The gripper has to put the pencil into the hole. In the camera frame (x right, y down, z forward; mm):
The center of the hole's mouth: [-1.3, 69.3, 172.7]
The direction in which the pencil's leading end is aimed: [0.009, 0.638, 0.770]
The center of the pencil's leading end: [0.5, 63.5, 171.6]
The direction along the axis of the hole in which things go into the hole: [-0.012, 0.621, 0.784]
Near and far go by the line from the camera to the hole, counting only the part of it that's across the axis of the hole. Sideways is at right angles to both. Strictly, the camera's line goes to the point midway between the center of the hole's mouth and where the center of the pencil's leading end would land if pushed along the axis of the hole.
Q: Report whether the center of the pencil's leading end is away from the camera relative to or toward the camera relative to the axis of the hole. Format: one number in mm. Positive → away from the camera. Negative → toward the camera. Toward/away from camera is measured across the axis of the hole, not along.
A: 3.8
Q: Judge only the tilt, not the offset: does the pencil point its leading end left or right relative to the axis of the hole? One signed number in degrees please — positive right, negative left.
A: 1
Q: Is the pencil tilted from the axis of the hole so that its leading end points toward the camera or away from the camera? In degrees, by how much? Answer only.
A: toward, 1°
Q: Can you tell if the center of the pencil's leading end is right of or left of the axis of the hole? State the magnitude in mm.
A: right, 1.6 mm
